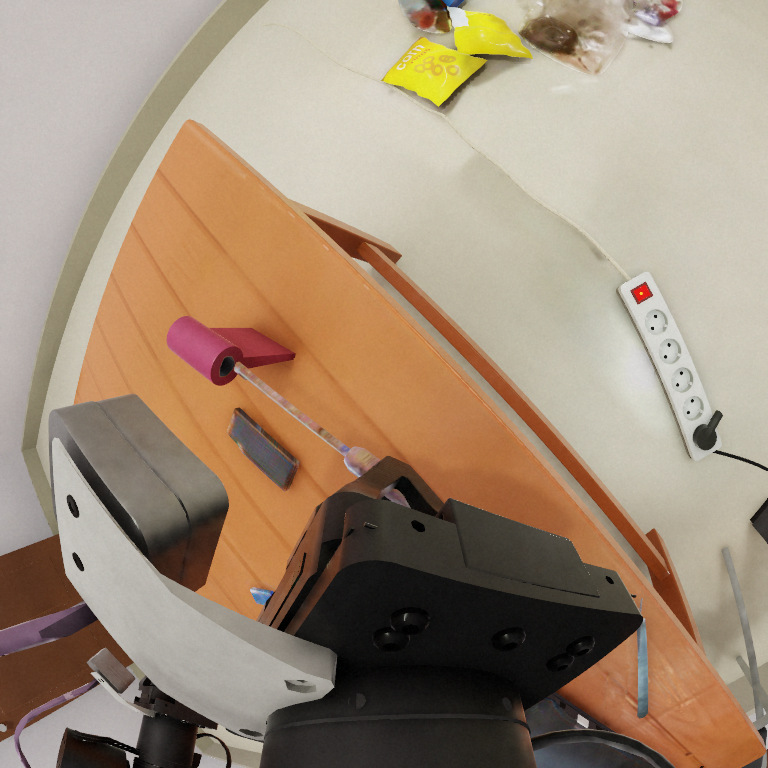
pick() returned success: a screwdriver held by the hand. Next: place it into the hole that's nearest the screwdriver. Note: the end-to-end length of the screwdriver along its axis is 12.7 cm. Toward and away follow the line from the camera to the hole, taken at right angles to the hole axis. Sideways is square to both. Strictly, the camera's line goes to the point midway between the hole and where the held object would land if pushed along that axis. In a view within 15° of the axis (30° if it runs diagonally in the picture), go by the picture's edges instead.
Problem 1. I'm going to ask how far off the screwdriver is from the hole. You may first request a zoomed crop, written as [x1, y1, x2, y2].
[190, 320, 290, 420]
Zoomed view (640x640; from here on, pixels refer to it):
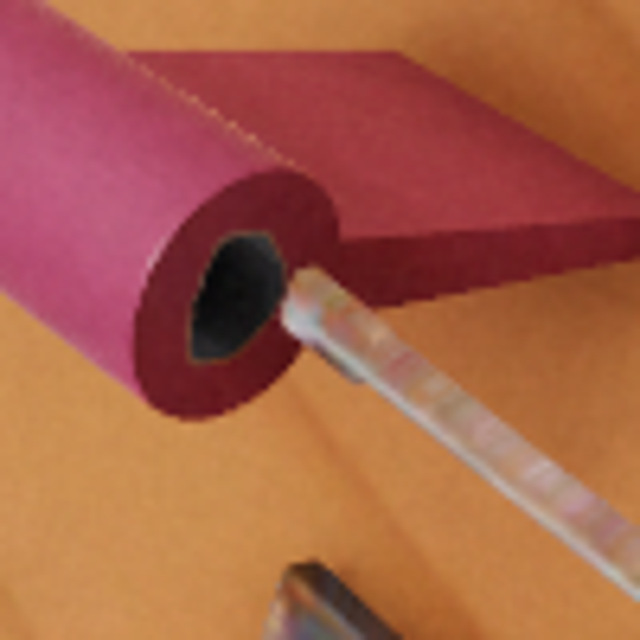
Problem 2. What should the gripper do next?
Swing the screwdriver's rear end 4 deg up in the image and 3 deg towards the camera, pivoting on its leading end. Shift the screwdriver 2.7 mm down in the image and 4.6 mm towards the camera. Then push it straight in.
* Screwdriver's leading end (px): (294, 292)
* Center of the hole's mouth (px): (239, 297)
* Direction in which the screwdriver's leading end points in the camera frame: [-0.80, -0.53, 0.28]
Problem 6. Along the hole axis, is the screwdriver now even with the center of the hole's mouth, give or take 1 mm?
Yes
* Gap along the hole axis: 0.7 mm
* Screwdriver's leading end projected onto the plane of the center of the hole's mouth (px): (288, 288)
